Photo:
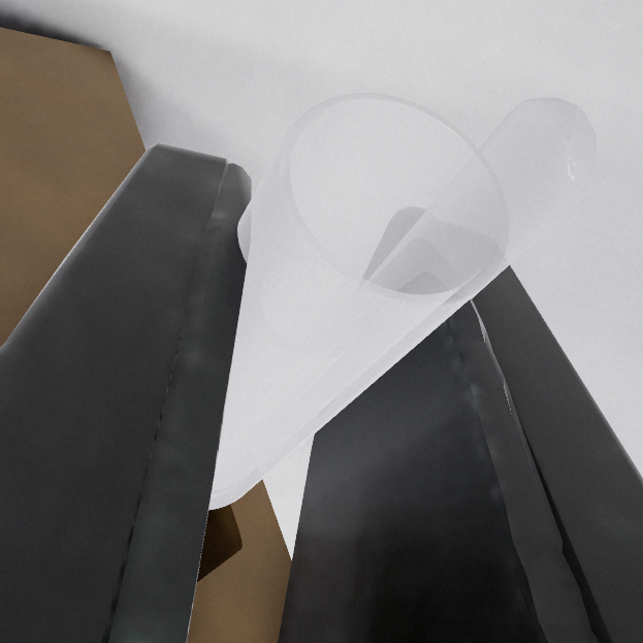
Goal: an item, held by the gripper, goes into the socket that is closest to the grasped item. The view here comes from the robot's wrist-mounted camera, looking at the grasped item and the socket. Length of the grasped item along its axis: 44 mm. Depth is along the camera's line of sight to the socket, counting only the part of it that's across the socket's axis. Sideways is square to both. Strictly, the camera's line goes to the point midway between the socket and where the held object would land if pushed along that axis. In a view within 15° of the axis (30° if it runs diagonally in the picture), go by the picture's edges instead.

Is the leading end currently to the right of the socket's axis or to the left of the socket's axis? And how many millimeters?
left, 2 mm
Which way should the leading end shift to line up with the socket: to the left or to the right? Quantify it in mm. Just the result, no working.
right, 2 mm
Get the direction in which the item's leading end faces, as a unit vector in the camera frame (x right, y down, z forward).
[-0.26, 0.47, 0.85]
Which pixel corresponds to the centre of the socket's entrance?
[155, 524]
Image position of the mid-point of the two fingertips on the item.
[264, 353]
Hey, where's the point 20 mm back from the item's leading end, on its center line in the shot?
[294, 345]
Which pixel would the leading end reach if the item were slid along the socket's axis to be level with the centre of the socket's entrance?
[142, 513]
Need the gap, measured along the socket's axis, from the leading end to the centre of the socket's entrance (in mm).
15 mm
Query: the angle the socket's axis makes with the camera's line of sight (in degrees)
36°
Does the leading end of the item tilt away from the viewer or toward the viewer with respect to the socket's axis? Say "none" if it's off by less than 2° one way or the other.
away
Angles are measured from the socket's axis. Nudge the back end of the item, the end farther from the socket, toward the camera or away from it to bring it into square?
Away from it
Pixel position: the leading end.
[217, 436]
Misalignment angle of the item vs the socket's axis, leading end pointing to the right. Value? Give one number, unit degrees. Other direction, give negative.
1
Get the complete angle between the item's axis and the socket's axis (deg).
20°
